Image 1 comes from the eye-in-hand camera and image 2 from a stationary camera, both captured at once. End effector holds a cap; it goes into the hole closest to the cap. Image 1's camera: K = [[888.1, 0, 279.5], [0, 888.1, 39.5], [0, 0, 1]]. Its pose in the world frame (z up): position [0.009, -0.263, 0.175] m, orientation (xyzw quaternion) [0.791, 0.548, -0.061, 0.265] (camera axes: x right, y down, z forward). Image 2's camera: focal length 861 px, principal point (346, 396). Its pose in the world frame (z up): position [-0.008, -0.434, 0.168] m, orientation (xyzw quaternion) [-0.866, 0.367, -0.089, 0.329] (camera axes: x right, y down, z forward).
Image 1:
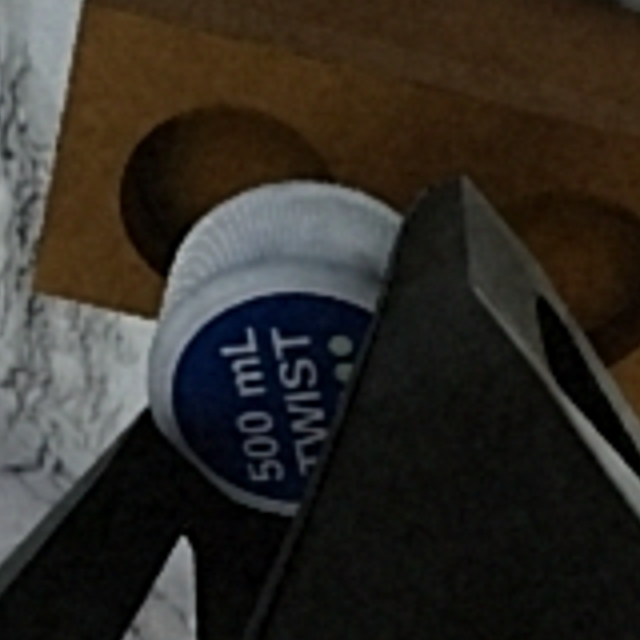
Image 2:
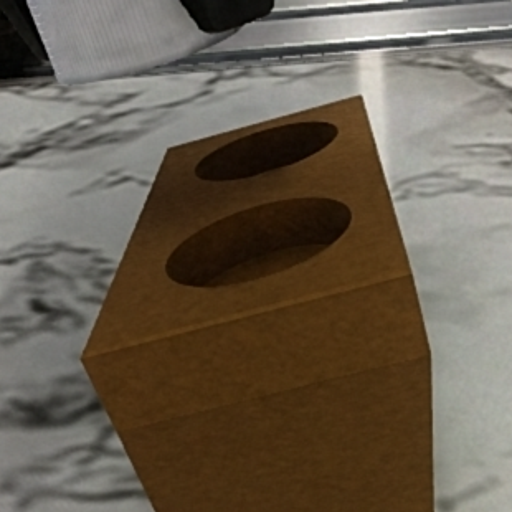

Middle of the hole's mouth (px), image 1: (227, 207)
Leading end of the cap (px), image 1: (305, 303)
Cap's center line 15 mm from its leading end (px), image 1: (299, 400)
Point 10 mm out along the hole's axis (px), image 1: (218, 244)
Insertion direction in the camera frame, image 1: [0.07, -0.32, 0.94]
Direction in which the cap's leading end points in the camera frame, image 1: [0.06, -0.33, 0.94]
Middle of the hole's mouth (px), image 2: (257, 238)
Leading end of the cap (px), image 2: (151, 51)
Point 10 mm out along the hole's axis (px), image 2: (238, 182)
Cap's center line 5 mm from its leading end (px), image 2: (140, 18)
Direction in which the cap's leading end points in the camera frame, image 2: [0.24, 0.81, 0.53]
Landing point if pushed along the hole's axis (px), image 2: (215, 227)
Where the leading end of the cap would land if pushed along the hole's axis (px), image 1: (314, 176)
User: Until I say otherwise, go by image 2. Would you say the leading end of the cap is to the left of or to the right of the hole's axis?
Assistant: Left
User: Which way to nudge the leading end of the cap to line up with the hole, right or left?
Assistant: Right
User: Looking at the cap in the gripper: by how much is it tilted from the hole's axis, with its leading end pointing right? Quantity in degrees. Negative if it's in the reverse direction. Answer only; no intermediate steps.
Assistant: 0
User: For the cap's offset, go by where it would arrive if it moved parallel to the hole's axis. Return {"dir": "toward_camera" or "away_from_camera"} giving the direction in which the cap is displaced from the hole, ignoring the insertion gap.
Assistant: {"dir": "away_from_camera"}
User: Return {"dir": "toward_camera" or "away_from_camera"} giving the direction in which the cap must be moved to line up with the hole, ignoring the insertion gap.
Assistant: {"dir": "toward_camera"}
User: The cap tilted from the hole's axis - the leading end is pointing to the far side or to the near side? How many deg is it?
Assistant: 0°
